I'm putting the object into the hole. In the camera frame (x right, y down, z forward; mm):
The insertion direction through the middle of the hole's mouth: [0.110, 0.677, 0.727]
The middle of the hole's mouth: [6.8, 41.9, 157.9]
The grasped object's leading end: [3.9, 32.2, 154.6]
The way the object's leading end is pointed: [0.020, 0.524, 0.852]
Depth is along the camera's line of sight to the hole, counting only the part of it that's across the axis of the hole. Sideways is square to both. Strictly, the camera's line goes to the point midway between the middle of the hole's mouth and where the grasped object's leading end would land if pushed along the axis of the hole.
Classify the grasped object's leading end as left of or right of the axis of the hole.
Left
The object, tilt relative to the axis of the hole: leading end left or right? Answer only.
Left
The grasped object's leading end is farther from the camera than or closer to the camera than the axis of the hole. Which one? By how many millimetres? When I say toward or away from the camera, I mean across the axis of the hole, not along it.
5.1 mm farther
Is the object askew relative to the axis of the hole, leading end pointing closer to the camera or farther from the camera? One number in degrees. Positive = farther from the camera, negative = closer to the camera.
12
